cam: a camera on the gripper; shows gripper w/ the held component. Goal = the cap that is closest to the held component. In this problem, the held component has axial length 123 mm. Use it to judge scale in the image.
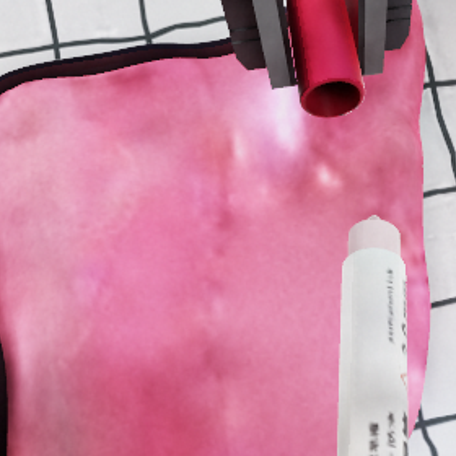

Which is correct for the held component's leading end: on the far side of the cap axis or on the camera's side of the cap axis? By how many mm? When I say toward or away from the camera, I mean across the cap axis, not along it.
far side, 5.3 mm

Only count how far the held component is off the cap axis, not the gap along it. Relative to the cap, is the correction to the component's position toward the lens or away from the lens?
Toward the lens

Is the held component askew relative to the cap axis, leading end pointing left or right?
right

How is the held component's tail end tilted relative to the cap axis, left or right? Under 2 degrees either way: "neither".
left

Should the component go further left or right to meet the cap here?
left

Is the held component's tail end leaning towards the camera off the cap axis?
yes

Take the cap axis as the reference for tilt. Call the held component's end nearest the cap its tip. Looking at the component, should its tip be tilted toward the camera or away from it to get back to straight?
toward

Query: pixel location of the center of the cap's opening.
(333, 99)

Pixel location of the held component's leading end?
(374, 217)

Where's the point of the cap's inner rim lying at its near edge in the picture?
(329, 82)

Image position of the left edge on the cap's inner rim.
(305, 104)

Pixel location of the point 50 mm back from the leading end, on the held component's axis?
(373, 395)

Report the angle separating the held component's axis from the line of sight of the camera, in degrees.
48 degrees

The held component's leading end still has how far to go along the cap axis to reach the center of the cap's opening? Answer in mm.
30.0 mm

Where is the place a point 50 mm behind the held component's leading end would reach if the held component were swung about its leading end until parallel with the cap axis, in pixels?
(411, 412)

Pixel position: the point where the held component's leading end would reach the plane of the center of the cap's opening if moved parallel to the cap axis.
(353, 108)

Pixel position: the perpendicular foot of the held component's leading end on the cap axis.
(353, 211)
